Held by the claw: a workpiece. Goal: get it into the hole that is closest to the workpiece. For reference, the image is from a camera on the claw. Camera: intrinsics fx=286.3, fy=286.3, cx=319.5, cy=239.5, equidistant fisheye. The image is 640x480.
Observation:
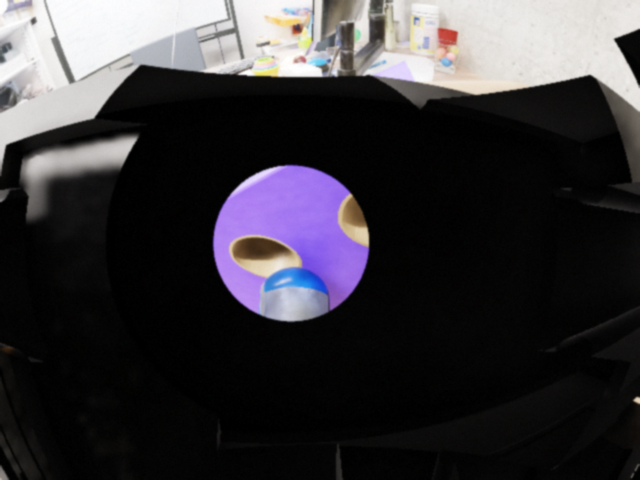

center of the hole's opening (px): [265, 259]
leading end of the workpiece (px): [293, 272]
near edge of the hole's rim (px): [268, 239]
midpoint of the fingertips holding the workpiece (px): [295, 449]
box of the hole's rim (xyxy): [232, 237, 298, 277]
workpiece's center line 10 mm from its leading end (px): [294, 290]
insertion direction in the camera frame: [0.13, -0.78, 0.61]
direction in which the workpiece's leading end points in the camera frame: [-0.05, -0.82, 0.57]
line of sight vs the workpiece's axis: 61°
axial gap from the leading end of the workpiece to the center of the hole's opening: 0.30 cm
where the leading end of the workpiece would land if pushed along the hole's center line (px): [294, 267]
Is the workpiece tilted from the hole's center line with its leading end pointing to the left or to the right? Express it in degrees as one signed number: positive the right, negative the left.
-11
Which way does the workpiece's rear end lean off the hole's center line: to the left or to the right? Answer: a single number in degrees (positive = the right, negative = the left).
11
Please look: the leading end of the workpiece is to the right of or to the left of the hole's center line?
right
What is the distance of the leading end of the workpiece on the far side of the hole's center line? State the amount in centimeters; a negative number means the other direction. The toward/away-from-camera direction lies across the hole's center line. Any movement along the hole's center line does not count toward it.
0.10
